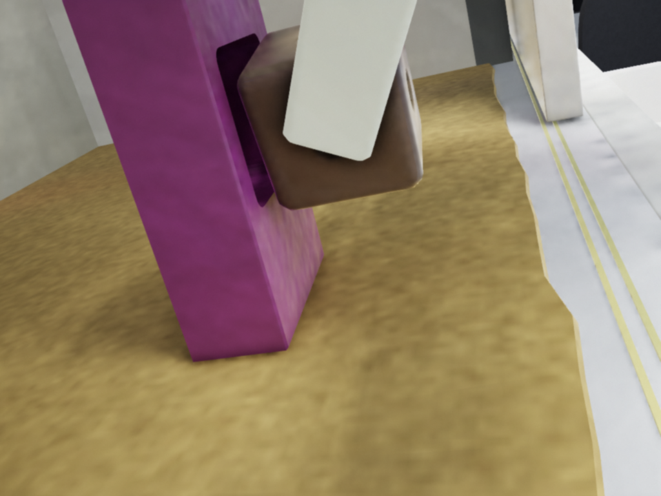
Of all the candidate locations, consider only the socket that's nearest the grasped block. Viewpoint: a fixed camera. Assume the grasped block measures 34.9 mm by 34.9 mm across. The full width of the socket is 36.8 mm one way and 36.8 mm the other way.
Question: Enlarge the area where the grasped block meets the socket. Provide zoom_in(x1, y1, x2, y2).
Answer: zoom_in(70, 0, 450, 380)
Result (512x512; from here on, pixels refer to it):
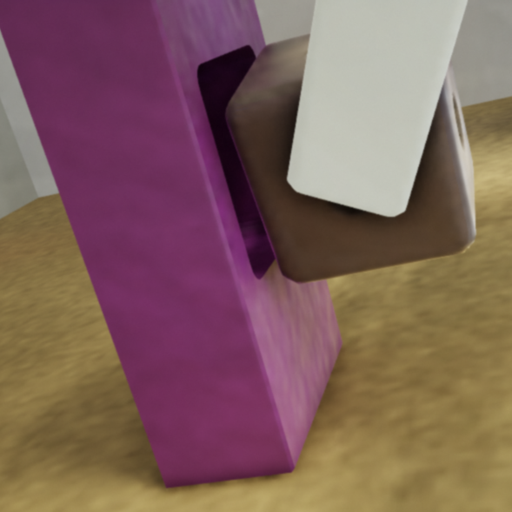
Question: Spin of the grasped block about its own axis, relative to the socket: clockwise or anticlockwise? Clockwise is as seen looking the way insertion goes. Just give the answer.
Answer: Anticlockwise
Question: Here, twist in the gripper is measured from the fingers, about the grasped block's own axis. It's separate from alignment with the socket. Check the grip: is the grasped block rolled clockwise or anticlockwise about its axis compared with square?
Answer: Anticlockwise
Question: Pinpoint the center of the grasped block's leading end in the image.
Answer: [269, 164]
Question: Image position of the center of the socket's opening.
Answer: [254, 156]
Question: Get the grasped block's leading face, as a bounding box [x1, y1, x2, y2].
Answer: [216, 46, 309, 290]
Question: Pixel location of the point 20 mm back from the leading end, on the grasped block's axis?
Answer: [375, 140]
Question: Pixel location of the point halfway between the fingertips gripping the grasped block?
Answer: [361, 158]
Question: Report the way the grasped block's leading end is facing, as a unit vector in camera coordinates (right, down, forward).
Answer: [-0.96, 0.17, 0.23]
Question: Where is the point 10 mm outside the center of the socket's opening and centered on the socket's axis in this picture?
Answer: [306, 145]
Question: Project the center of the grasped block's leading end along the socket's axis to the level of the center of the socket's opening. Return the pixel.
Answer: [256, 167]
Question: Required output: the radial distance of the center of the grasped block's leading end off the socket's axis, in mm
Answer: 1.9 mm
